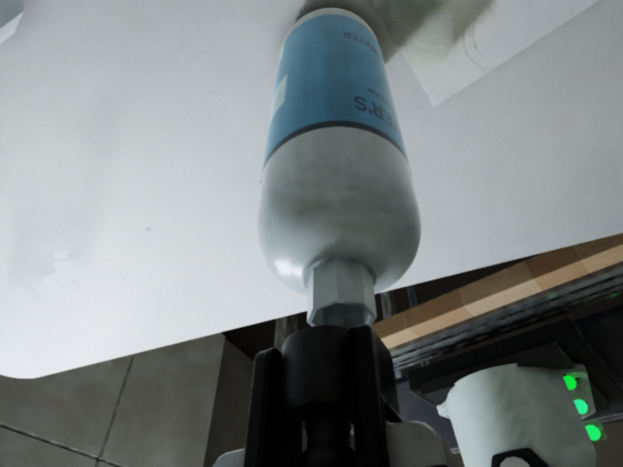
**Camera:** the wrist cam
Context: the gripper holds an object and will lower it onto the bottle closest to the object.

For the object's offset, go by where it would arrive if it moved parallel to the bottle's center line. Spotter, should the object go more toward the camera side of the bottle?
Yes
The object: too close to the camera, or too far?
Too far
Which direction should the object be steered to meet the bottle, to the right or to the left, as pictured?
It should be steered to the right.
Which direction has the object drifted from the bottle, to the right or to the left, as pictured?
It has drifted to the left.
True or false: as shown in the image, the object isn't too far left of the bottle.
False
